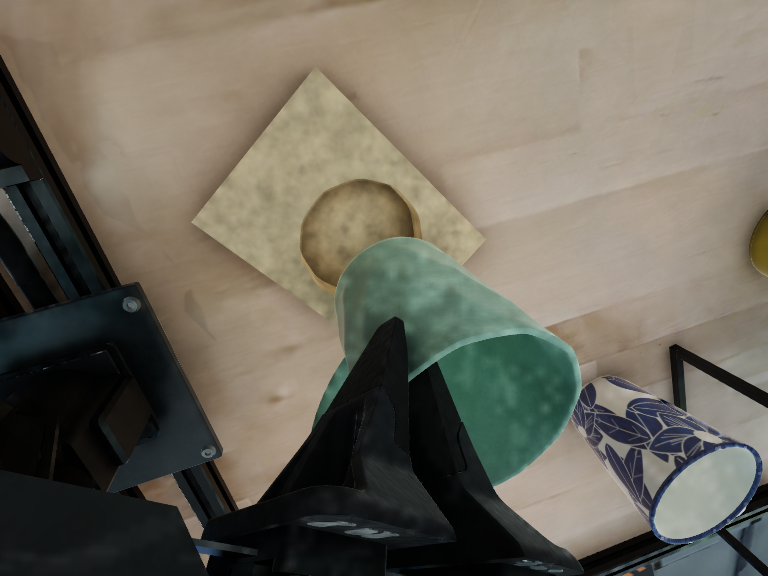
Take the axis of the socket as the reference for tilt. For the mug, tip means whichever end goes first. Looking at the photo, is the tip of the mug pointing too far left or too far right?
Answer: It's pointing too far left.
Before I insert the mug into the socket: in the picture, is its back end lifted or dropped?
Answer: Dropped
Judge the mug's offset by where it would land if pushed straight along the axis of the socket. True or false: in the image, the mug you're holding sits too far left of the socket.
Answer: False
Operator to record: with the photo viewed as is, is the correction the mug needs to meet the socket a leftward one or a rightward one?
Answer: Leftward
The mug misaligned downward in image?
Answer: Yes
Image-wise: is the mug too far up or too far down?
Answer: Too far down
